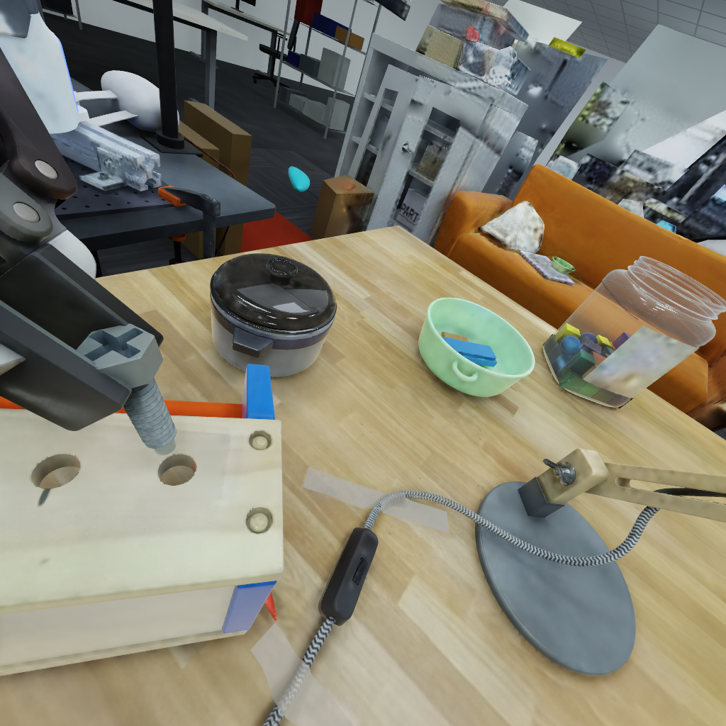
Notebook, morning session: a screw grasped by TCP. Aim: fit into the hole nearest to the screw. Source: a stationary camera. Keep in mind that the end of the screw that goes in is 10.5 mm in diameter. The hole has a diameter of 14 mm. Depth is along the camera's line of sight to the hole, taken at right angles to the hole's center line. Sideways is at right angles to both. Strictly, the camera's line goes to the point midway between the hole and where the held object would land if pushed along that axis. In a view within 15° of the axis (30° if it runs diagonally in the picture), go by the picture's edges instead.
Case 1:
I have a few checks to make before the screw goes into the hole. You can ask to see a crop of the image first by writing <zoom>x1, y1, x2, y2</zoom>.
<zoom>80, 370, 240, 530</zoom>
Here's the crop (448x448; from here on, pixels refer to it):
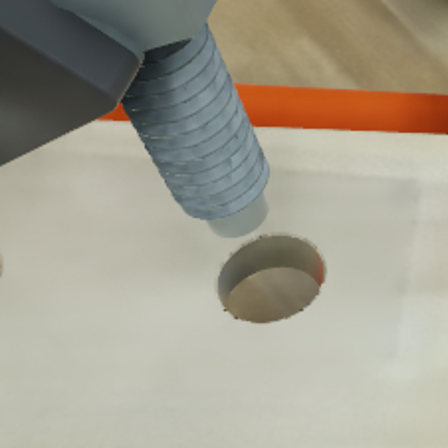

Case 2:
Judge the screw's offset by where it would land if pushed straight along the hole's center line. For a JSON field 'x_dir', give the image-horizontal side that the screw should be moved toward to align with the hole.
right

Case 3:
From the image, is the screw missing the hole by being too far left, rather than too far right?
Yes

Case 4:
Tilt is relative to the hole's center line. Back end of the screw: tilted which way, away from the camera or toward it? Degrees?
Away from the camera, 5°

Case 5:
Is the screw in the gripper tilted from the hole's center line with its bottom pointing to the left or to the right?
right
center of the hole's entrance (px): (271, 276)
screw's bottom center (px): (240, 216)
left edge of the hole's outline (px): (216, 287)
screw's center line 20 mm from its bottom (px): (194, 124)
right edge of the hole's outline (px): (324, 266)
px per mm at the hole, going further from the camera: 6.1
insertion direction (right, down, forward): [-0.32, 0.69, 0.65]
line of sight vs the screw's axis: 39 degrees
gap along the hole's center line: 16.8 mm
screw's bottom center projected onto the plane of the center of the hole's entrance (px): (245, 276)
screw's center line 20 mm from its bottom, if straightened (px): (232, 129)
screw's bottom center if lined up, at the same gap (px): (268, 216)
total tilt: 12 degrees
